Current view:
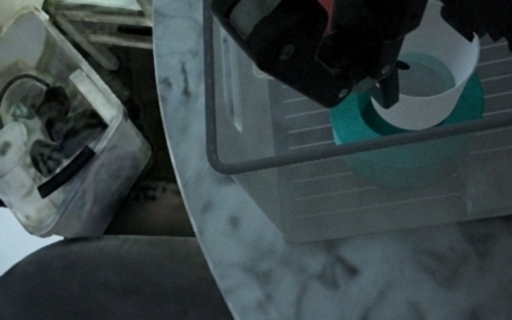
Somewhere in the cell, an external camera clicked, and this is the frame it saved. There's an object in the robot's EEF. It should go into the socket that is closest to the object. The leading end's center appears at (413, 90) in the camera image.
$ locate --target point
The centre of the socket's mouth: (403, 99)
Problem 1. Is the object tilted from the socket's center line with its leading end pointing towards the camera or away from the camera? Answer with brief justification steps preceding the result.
Leading end at (413, 90)
30 mm back along its center line: (418, 66)
If it were straight, that would be at (416, 57)
The difference has a component of 8.0 px towards the camera
At about 1.83 px/mm, that's 8.0 / 1.83 = 4.4 mm
Its top leans asin(4.4 / 30) = 8° that way, so its leading end points away from the camera
Answer: Away
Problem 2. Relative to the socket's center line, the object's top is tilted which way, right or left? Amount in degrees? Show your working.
Leading end at (413, 90)
30 mm back along its center line: (418, 66)
If it were straight, that would be at (416, 57)
The difference has a component of 2.6 px right
At about 2.24 px/mm, that's 2.6 / 2.24 = 1.2 mm
Its top leans asin(1.2 / 30) = 2° that way, so its leading end points left
Answer: 2 degrees right
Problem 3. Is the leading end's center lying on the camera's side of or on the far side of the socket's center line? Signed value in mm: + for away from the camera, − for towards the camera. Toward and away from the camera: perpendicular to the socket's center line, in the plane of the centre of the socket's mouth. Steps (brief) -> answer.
Leading end at (413, 90), socket at (403, 99)
Gap along the axis ≈ 3.3 mm
Pushed straight in, it lands at (413, 93)
Its miss has a component of 6.5 px away from the camera
Scale that way ≈ 1.67 px/mm
Offset = 6.5 / 1.67 = 3.9 mm
Answer: +3.9
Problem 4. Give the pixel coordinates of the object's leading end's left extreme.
(370, 88)
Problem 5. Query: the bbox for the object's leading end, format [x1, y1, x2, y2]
[370, 51, 458, 130]
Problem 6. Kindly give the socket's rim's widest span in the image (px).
93
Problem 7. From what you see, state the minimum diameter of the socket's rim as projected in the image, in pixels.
79
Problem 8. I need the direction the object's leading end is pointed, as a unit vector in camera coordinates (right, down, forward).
[0.22, 0.24, 0.95]
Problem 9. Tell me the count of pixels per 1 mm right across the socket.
2.0
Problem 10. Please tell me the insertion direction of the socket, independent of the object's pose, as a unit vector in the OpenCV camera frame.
[0.23, 0.38, 0.89]
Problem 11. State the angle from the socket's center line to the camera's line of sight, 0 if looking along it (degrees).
29
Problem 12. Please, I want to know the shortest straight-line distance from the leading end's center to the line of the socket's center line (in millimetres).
6.1
